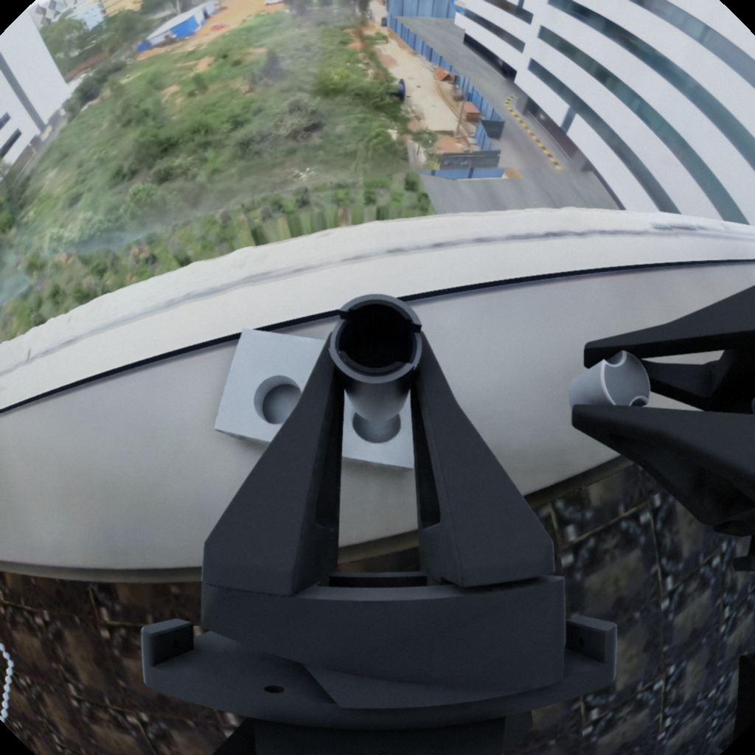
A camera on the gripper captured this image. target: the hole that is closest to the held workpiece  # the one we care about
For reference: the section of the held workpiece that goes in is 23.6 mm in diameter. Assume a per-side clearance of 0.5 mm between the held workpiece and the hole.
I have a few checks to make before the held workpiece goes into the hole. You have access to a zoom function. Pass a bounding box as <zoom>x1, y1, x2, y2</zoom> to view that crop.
<zoom>250, 270, 470, 490</zoom>
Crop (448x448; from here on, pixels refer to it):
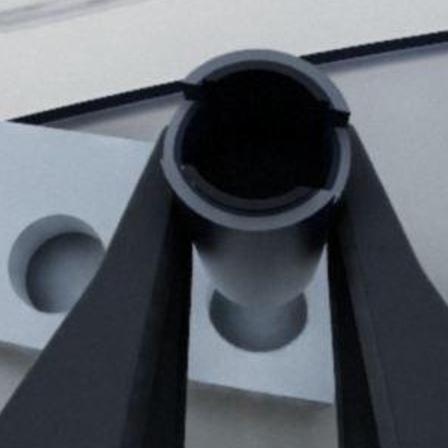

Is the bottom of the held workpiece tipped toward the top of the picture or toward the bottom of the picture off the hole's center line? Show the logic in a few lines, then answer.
Bottom at (260, 250)
50 mm back along its center line: (257, 165)
If it were straight, that would be at (267, 152)
The difference has a component of 12.9 px toward the bottom of the picture
At about 6.89 px/mm, that's 12.9 / 6.89 = 1.9 mm
Its upper end leans asin(1.9 / 50) = 2° that way, so its bottom points toward the top of the picture
=> Up

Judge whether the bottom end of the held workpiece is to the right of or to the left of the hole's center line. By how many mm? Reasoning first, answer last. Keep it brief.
Bottom at (260, 250), hole at (259, 299)
Gap along the axis ≈ 24.5 mm
Pushed straight in, it lands at (259, 278)
Its miss has a component of 0.4 px to the left
Scale that way ≈ 4.31 px/mm
Offset = 0.4 / 4.31 = 0.1 mm
=> 0.1 mm left

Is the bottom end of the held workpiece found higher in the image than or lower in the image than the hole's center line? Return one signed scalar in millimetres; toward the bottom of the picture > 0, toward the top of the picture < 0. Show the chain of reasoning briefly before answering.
Bottom at (260, 250), hole at (259, 299)
Gap along the axis ≈ 24.5 mm
Pushed straight in, it lands at (259, 278)
Its miss has a component of 21.2 px toward the top of the picture
Scale that way ≈ 4.19 px/mm
Offset = 21.2 / 4.19 = 5.1 mm
=> -5.1

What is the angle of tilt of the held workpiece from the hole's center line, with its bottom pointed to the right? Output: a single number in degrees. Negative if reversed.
1
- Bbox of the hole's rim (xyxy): [206, 248, 312, 352]
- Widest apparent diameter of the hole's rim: 107 px
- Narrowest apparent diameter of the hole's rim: 103 px
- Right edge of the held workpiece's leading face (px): (319, 250)
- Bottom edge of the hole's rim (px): (259, 352)
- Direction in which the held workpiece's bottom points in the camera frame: [0.01, 0.27, 0.96]
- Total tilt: 3°
